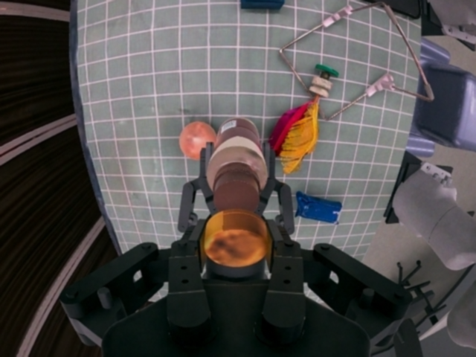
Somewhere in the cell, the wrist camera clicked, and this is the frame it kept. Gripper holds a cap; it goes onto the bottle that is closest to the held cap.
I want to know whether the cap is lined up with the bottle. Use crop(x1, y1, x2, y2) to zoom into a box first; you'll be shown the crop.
crop(160, 140, 290, 270)
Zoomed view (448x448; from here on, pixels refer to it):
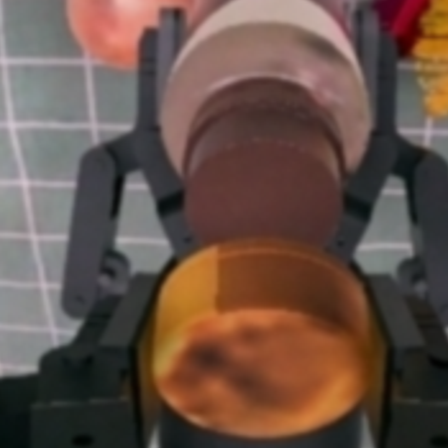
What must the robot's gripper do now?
Swing the cap's rear end 7° to the near side, pivoting on its leading end. Shift the cap 5.7 mm to the near side. Then guide it straight on.
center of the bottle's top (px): [262, 209]
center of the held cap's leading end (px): [262, 313]
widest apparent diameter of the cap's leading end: 208 px
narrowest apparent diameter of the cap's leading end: 138 px
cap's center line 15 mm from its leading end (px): [262, 376]
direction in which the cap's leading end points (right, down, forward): [-0.01, -0.56, 0.83]
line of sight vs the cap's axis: 48°
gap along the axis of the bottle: 27.7 mm
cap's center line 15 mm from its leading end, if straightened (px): [261, 369]
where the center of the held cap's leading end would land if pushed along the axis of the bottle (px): [263, 231]
